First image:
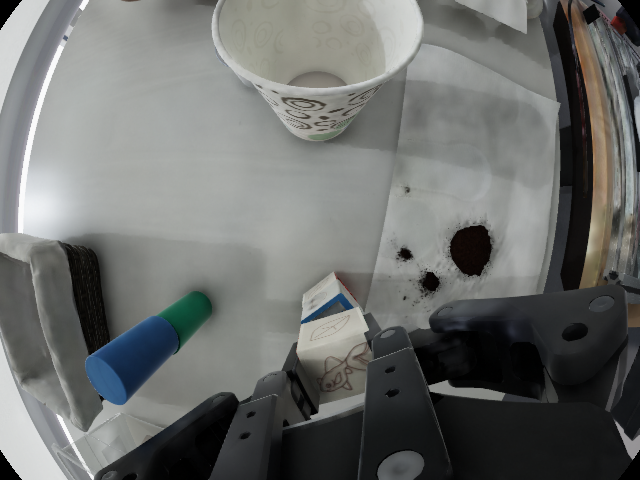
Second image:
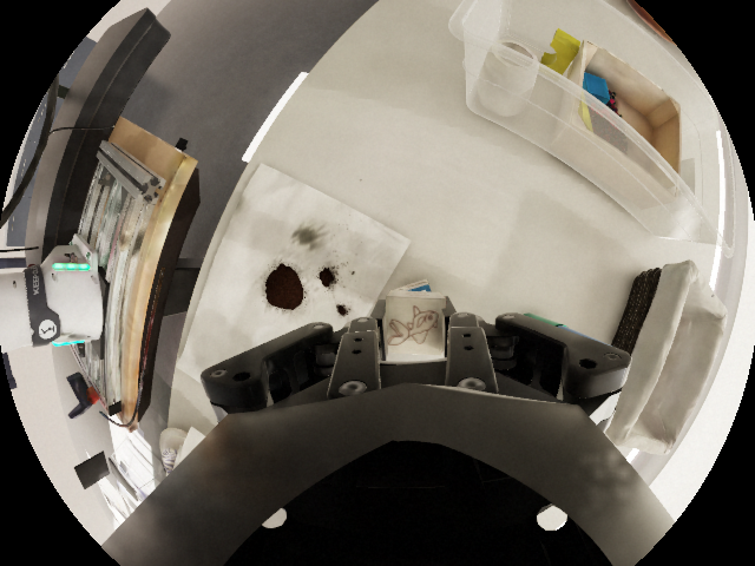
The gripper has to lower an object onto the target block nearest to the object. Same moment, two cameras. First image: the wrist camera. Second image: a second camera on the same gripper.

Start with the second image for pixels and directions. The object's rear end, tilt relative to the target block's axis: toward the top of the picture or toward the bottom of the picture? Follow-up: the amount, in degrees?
1 deg down
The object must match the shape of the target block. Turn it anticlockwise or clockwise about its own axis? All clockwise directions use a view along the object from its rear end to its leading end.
anticlockwise
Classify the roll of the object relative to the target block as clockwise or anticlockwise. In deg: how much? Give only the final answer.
20 deg clockwise
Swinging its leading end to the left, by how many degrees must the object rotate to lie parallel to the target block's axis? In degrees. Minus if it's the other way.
0
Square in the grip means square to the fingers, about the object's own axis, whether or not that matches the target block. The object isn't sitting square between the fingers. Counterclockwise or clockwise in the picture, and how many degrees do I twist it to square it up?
Counterclockwise, 6°
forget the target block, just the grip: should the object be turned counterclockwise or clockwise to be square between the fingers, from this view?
counterclockwise
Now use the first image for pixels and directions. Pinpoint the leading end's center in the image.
(338, 340)
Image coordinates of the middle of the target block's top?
(335, 326)
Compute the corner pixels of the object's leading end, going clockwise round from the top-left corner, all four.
(300, 323), (358, 306), (373, 355), (319, 371)
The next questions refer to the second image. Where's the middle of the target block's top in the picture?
(414, 310)
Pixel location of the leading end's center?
(414, 315)
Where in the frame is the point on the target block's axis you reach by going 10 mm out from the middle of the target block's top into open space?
(414, 313)
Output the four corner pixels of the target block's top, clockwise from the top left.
(386, 296), (429, 283), (441, 324), (399, 337)
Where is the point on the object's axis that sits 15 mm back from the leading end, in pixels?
(414, 320)
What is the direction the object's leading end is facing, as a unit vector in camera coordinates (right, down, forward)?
[0.13, -0.08, 0.99]
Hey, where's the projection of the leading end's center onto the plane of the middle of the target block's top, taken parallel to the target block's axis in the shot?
(414, 310)
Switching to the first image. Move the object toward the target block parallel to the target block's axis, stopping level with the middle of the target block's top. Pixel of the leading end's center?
(336, 326)
